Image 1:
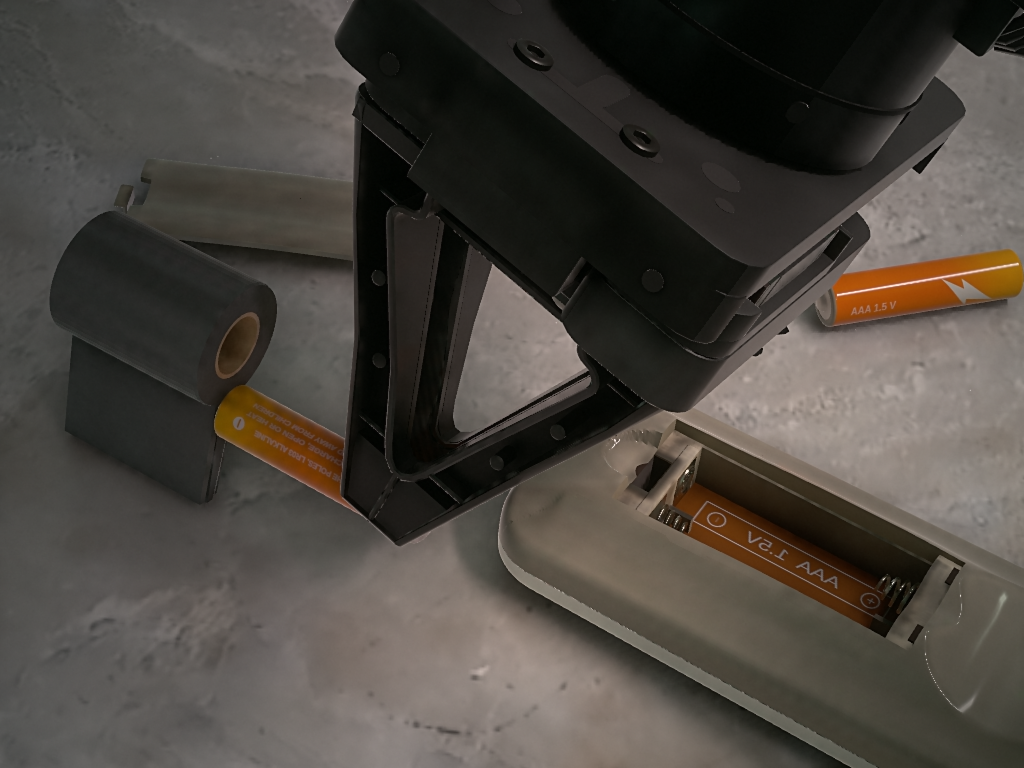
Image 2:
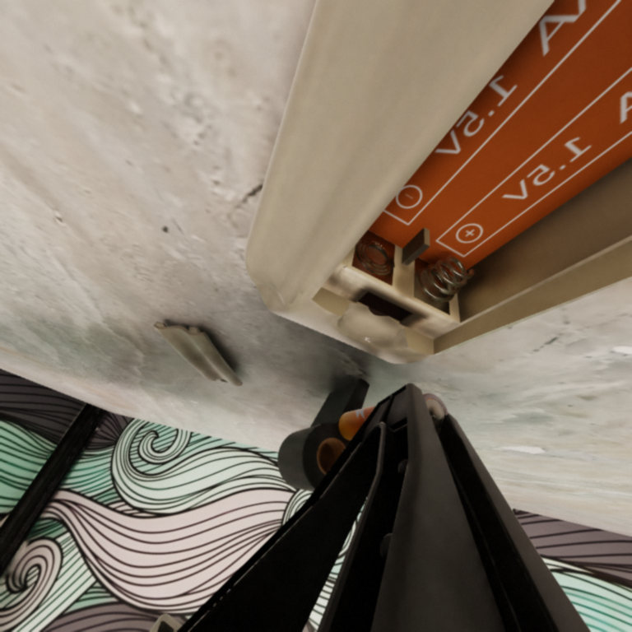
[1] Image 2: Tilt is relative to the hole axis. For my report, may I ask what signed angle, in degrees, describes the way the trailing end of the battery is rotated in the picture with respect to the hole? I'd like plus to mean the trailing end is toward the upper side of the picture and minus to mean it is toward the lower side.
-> -2.0°

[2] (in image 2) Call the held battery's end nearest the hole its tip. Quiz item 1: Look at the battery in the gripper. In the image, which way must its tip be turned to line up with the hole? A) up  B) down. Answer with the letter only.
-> B

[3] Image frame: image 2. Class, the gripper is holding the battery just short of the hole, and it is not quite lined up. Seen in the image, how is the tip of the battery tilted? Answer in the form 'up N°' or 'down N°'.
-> up 2.0°

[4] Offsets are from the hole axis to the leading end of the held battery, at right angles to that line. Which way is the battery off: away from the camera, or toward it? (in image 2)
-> away

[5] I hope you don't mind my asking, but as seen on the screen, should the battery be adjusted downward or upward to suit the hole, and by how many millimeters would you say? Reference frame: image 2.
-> Downward, 9.6 mm
